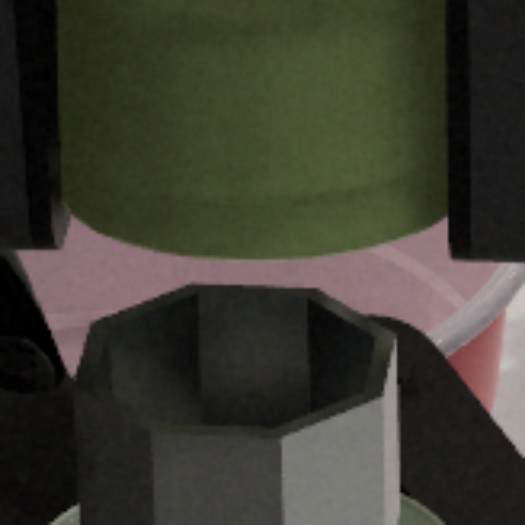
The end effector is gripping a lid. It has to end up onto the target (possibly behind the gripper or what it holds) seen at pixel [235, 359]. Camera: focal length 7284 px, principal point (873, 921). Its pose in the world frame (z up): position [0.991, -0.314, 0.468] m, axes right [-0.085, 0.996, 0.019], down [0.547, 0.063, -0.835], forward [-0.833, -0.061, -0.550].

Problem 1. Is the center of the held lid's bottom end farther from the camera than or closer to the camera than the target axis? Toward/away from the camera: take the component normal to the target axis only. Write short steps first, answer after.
Leading end at (263, 185), target at (235, 359)
Gap along the axis ≈ 10.9 mm
Pushed straight on, it lands at (267, 319)
Its miss has a component of 38.9 px farther from the camera
Scale that way ≈ 6.68 px/mm
Offset = 38.9 / 6.68 = 5.8 mm
Final answer: Farther

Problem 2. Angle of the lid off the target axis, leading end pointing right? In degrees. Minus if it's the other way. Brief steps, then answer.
Leading end at (263, 185)
10 mm back along its center line: (260, 53)
If it were straight, that would be at (259, 59)
The difference has a component of 0.9 px right
At about 14.1 px/mm, that's 0.9 / 14.1 = 0.1 mm
Its rear end leans asin(0.1 / 10) = 1° that way, so its leading end points left
Final answer: -1

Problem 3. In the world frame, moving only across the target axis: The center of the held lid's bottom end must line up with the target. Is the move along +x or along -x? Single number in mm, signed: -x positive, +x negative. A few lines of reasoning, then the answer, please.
Move right ≈ -2.4 mm, along [-0.17, 0.99, 0.00]
Move farther from the camera ≈ -5.8 mm, along [-0.99, -0.17, 0.00]
x: -2.4 × -0.17 + -5.8 × -0.99 = 6.2 mm
Final answer: -6.2

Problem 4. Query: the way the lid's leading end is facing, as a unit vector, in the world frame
[0.11, 0.01, -0.99]

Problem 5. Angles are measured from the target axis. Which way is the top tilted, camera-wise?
Away from the camera.

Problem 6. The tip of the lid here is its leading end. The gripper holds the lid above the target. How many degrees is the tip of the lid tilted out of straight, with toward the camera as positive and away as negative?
+6°

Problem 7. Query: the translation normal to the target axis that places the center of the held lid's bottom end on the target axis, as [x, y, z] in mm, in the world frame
[6.2, -1.4, 0.0]

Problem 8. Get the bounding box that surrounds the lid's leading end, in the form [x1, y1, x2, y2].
[59, 112, 465, 261]

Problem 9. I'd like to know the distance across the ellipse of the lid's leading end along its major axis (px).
406

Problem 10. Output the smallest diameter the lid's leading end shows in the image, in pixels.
148

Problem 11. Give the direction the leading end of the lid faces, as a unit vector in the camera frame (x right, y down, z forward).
[-0.02, 0.89, 0.46]

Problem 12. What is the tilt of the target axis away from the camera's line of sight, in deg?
61
